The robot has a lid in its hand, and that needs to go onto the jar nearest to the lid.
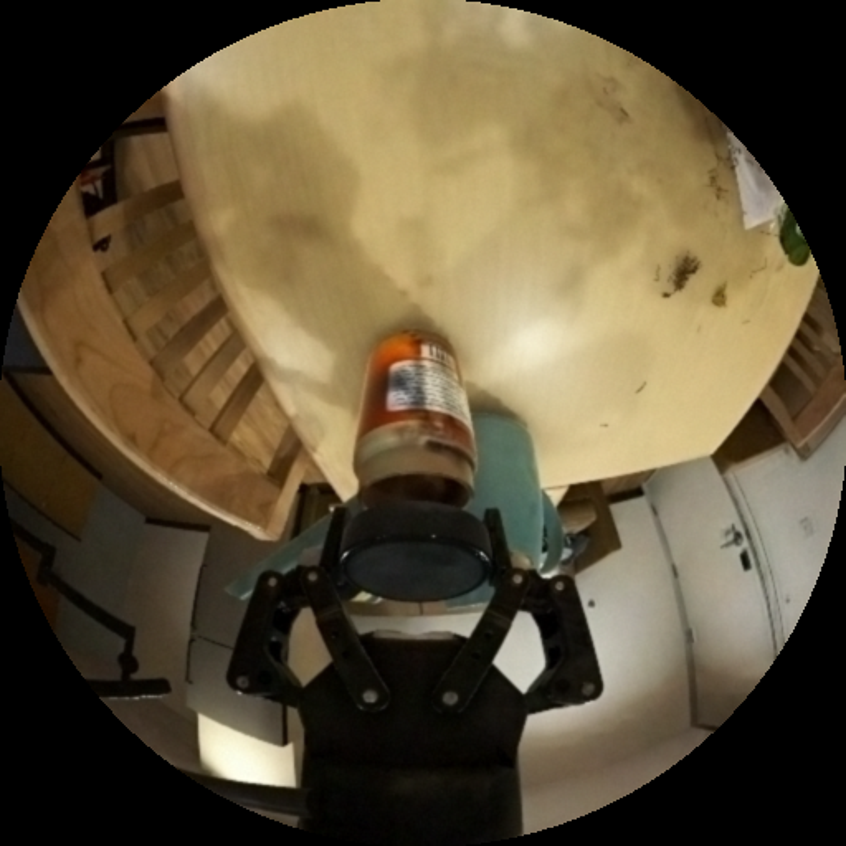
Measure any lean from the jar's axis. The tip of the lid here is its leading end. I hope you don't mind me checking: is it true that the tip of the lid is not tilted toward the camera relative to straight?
Yes
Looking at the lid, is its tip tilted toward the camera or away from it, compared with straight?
away
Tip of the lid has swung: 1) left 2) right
2
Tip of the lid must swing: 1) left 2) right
1
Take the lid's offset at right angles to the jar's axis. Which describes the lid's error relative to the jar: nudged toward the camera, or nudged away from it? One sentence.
It's nudged toward the camera.
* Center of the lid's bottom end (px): (416, 546)
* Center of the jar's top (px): (415, 501)
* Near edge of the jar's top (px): (415, 470)
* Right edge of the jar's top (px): (474, 499)
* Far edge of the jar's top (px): (416, 523)
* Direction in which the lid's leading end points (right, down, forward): [0.00, -0.56, 0.83]
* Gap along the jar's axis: 28.0 mm
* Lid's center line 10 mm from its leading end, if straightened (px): (416, 565)
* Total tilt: 14.8°
